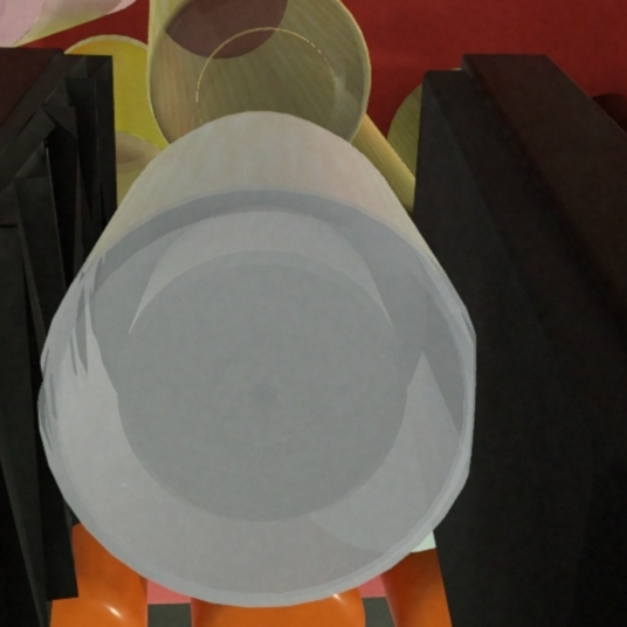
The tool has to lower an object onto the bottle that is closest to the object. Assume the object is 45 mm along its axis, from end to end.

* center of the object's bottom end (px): (260, 230)
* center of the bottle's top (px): (267, 99)
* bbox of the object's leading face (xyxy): [141, 111, 379, 344]
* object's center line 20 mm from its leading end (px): (261, 286)
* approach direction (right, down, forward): [-0.13, -0.34, 0.93]
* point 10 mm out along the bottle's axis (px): (276, 120)
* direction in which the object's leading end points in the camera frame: [-0.03, -0.19, 0.98]
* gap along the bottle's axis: 35.3 mm
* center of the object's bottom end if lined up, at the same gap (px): (307, 190)
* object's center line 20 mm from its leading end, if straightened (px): (286, 324)
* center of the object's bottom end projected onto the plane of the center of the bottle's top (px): (232, 130)
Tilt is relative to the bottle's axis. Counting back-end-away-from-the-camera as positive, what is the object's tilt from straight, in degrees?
-10 degrees
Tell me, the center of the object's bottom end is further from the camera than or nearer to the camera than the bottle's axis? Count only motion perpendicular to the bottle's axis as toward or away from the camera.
further
